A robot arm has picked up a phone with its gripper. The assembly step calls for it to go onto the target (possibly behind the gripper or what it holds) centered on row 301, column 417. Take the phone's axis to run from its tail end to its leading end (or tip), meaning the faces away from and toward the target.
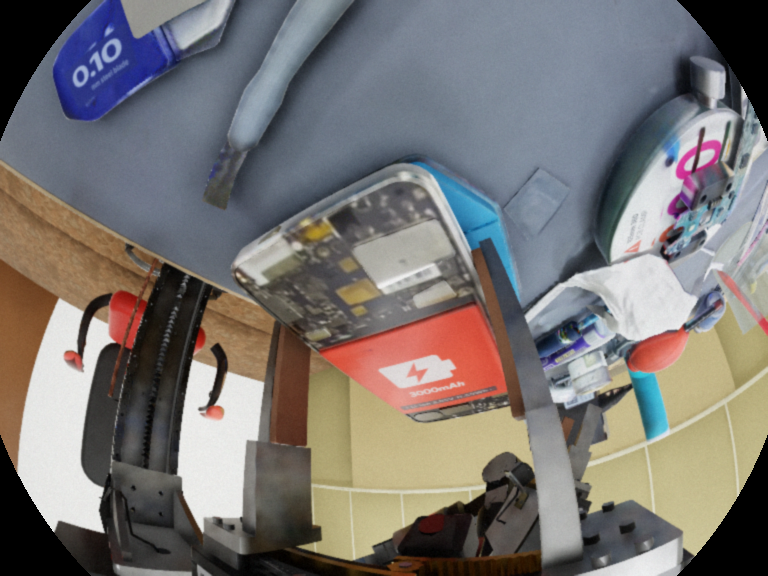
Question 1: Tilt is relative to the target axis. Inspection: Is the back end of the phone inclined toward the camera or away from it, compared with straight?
The back end is inclined 11.2° toward the camera.
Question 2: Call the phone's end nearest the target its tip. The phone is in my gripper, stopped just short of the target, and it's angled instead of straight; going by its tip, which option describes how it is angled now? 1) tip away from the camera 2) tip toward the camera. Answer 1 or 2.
1
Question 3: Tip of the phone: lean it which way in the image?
Left
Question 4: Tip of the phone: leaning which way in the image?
Right
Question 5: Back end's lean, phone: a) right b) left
b
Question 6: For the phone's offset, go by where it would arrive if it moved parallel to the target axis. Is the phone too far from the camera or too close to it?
Too far from the camera, by 4.5 mm.
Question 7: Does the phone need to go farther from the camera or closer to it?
Closer to the camera, by 4.5 mm.
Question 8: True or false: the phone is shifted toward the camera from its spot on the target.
False
